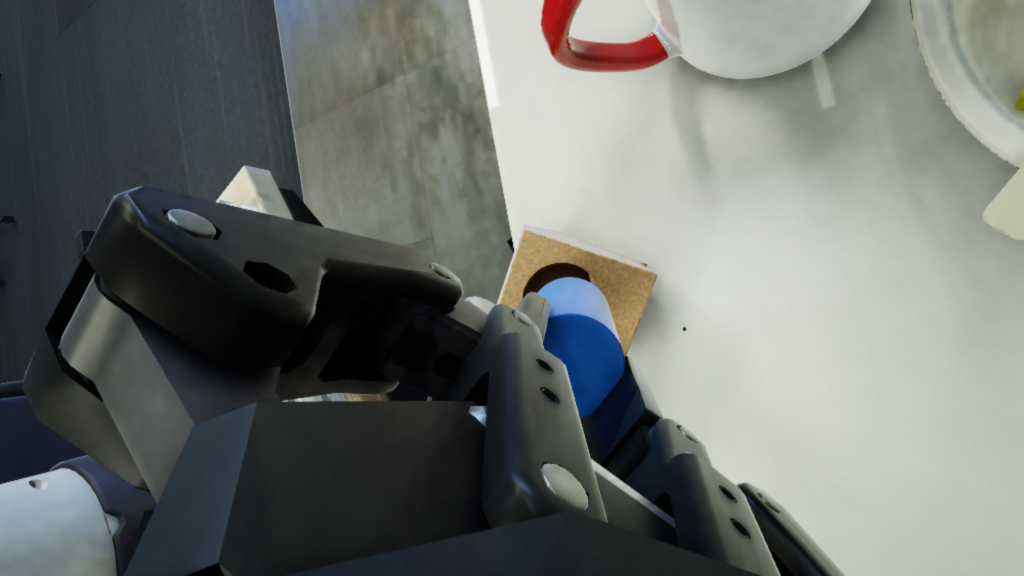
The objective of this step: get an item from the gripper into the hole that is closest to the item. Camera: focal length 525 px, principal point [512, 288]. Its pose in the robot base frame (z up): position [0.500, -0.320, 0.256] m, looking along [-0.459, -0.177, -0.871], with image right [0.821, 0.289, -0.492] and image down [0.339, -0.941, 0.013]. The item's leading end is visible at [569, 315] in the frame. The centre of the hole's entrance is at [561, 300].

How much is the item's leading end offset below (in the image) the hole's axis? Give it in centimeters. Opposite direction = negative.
0.26
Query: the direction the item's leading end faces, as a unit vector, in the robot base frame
[-0.43, 0.03, -0.90]
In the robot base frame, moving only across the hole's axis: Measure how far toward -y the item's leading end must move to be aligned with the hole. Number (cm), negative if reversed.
-0.19
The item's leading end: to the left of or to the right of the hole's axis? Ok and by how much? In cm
0.20 cm right
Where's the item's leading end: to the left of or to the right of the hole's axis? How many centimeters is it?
0.20 cm right
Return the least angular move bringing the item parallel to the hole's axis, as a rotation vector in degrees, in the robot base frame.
[-2, 4, 1]
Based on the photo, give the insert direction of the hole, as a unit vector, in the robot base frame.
[-0.50, 0.00, -0.87]
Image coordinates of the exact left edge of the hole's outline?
[522, 300]
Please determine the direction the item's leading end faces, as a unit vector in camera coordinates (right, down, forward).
[0.10, -0.19, 0.98]
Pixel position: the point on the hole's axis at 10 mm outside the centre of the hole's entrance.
[563, 305]
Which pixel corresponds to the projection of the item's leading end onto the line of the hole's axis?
[564, 309]
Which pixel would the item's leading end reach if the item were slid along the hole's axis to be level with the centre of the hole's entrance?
[565, 307]
